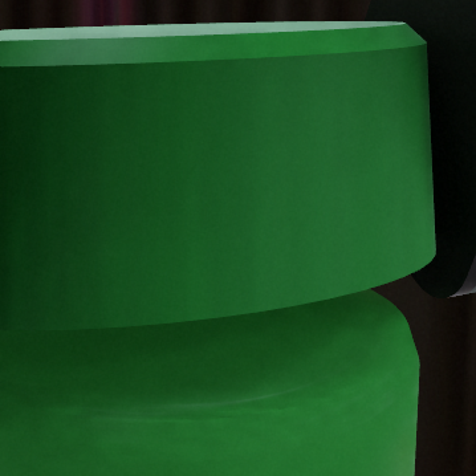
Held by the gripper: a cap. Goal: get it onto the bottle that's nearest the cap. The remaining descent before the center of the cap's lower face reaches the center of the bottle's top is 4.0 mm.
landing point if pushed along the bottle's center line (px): [163, 316]
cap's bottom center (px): [164, 265]
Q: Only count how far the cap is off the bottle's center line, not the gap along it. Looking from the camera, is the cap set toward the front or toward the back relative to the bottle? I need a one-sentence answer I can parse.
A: It is set toward the back.
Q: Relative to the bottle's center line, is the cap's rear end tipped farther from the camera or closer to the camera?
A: farther
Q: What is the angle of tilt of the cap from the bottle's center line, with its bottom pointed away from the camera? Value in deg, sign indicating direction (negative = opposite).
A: -9
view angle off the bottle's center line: 68°
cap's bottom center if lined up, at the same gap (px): [187, 278]
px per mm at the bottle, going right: 14.3
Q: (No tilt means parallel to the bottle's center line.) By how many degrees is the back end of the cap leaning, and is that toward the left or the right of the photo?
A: 4°, toward the left.
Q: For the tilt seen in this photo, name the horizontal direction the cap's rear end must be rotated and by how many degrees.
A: Right, 4°
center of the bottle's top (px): [187, 329]
